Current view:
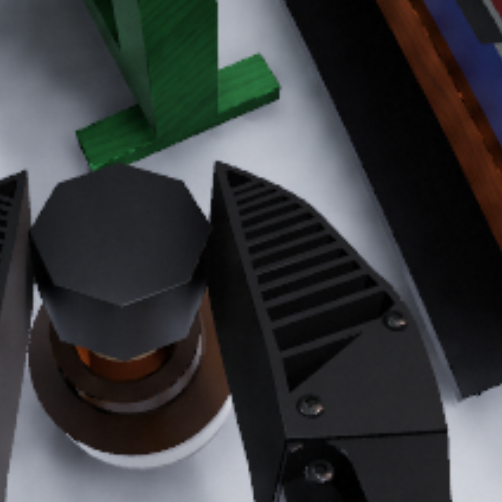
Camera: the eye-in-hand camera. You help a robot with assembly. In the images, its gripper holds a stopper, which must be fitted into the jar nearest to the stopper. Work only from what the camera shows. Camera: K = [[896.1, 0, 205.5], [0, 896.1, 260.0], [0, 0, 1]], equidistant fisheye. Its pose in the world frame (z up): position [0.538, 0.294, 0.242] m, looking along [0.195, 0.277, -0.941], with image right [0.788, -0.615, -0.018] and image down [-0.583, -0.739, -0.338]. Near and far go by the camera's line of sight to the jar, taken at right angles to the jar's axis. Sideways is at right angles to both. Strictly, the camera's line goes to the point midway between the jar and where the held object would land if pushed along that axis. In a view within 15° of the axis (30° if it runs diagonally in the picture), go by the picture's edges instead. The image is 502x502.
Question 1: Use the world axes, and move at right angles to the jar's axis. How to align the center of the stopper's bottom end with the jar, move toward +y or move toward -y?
+y
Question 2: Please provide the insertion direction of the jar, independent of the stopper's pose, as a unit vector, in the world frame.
[0.00, 0.00, -1.00]
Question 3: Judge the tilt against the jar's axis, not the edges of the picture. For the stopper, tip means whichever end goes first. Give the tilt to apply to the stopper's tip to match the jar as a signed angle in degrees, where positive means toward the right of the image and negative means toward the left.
+10.3°
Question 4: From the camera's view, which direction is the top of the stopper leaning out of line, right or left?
Right
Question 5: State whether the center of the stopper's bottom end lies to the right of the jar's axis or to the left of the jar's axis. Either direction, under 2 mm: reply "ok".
ok
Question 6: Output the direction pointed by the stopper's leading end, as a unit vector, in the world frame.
[-0.24, -0.19, -0.95]
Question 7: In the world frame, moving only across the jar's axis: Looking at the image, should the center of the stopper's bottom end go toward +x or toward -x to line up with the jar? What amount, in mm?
0.7 mm +x
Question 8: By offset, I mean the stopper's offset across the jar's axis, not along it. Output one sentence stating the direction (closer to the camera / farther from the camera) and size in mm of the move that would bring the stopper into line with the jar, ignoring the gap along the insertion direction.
Move it 4.3 mm farther from the camera.
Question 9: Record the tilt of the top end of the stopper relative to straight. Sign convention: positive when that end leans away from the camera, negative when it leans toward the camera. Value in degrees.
14.5°
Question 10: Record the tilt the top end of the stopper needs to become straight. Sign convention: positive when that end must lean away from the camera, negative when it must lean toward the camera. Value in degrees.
-14.5°
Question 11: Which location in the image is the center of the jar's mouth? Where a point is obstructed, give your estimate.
(123, 328)
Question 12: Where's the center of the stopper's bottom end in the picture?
(123, 320)
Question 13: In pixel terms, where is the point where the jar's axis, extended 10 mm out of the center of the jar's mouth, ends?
(118, 315)
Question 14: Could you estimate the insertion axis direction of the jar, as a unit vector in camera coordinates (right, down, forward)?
[0.02, 0.34, 0.94]
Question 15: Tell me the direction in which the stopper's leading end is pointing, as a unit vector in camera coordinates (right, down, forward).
[-0.06, 0.60, 0.80]
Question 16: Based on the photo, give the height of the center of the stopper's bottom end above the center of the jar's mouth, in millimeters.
19.8
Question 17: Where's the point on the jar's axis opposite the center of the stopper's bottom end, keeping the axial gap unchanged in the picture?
(113, 302)
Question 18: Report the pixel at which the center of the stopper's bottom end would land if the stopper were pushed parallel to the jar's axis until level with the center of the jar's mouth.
(132, 345)
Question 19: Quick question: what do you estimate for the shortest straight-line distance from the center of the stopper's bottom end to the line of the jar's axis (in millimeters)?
4.4
